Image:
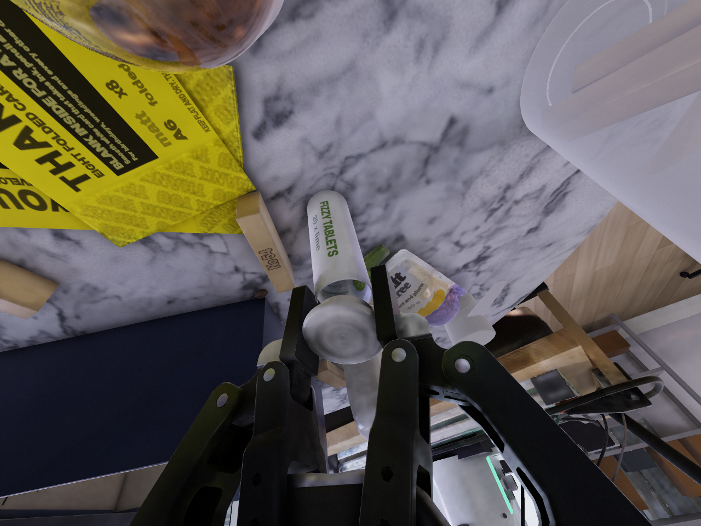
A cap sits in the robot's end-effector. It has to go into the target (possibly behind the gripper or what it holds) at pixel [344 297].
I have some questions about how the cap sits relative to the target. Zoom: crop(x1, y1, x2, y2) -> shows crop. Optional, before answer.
crop(280, 220, 420, 360)
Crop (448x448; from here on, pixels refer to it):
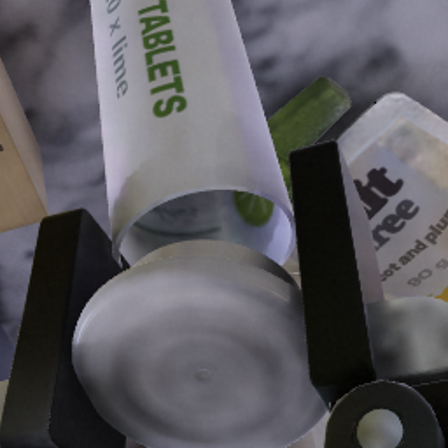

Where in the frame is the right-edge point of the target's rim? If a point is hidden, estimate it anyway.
(292, 230)

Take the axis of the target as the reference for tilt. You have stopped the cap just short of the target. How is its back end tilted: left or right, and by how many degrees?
Left, 13°

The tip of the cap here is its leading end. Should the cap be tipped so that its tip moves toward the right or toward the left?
Its tip should move toward the left.

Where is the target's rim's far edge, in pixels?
(215, 295)

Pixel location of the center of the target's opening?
(206, 247)

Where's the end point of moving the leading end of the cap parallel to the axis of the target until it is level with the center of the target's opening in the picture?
(194, 226)

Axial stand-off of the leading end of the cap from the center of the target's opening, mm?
16.4 mm

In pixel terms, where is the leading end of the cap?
(211, 317)

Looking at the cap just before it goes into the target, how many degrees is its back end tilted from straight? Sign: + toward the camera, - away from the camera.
+16°

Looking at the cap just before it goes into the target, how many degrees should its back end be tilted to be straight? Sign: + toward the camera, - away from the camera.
-16°

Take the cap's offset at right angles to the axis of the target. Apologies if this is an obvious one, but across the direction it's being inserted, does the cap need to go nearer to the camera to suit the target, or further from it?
further

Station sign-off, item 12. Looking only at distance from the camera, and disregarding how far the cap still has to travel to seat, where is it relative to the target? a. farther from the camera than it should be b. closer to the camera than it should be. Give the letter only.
b
